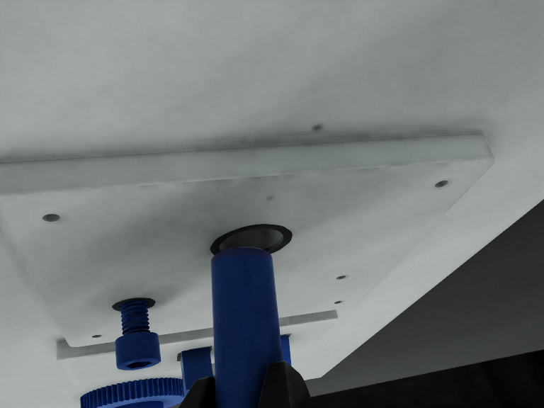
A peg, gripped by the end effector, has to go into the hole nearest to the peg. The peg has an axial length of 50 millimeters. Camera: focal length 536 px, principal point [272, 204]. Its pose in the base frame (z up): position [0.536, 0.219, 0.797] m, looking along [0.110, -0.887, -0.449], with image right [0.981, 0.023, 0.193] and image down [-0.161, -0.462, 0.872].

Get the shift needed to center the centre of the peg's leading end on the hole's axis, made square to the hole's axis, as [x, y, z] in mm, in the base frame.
[3.3, -0.1, 0.0]
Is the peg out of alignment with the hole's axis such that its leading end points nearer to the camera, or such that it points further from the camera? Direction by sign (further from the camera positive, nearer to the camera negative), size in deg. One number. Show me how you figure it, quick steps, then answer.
If it were straight, the peg would be seen about 68° from end-on
It's seen about 65° from end-on
Its rear end leans 68 - 65 = 3° nearer to the camera, so its leading end points further from the camera
Answer: +3
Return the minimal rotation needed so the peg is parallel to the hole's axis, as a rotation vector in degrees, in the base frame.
[3, 7, 0]
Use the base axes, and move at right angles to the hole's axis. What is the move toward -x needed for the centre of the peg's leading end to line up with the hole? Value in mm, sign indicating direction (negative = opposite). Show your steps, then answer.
Move to the right ≈ 3.3 mm, along [1.00, 0.05, 0.00]
Move further from the camera ≈ 0.3 mm, along [0.05, -1.00, 0.00]
x: 3.3 × 1.0 + 0.3 × 0.05 = 3.3 mm
Answer: -3.3
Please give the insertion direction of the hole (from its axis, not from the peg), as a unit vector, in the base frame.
[0.00, 0.00, -1.00]
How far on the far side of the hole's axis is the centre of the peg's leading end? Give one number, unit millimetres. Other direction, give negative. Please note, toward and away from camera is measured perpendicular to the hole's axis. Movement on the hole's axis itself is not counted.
-0.3
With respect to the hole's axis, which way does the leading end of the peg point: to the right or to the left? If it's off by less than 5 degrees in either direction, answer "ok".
right
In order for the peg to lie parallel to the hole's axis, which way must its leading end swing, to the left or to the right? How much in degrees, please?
6 degrees left
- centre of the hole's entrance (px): [251, 243]
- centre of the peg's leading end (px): [241, 259]
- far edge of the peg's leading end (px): [244, 271]
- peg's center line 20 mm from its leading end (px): [246, 334]
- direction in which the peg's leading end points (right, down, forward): [-0.08, -0.86, 0.51]
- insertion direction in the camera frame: [-0.19, -0.87, 0.45]
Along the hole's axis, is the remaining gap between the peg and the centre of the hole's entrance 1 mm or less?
no
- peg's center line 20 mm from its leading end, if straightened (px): [255, 334]
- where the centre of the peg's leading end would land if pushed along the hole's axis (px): [239, 245]
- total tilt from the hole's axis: 7 degrees
